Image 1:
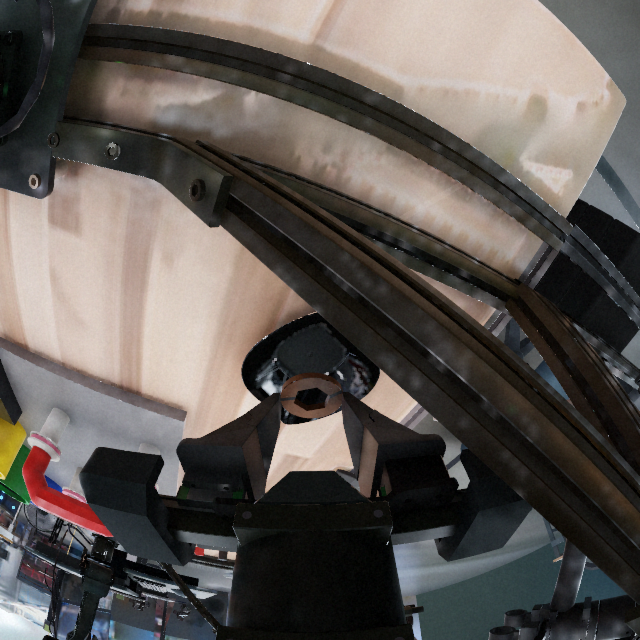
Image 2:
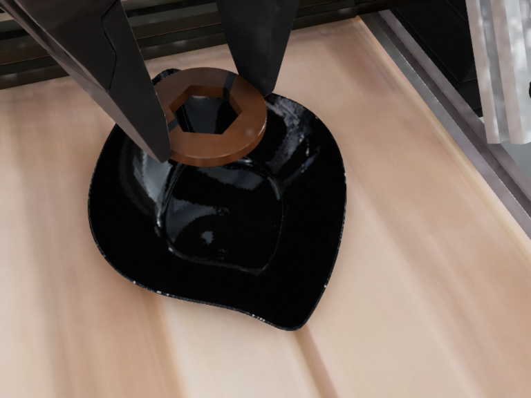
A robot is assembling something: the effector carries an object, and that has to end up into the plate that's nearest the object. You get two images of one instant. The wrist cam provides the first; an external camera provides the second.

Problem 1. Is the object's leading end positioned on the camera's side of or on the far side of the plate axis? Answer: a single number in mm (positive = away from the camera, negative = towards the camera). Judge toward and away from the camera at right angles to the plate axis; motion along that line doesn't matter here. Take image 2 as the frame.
6.5

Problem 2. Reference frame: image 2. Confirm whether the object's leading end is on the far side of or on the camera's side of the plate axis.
far side

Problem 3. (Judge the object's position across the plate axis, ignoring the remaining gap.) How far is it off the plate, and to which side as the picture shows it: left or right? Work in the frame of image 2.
4.4 mm to the left
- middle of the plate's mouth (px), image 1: [310, 376]
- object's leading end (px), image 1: [311, 393]
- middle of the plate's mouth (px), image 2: [221, 177]
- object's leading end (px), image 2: [206, 119]
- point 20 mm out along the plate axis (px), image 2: [221, 139]
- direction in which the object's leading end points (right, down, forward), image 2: [-0.08, 0.54, 0.84]
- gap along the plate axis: 21.8 mm
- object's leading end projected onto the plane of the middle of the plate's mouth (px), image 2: [208, 162]
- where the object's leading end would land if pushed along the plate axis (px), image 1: [311, 368]
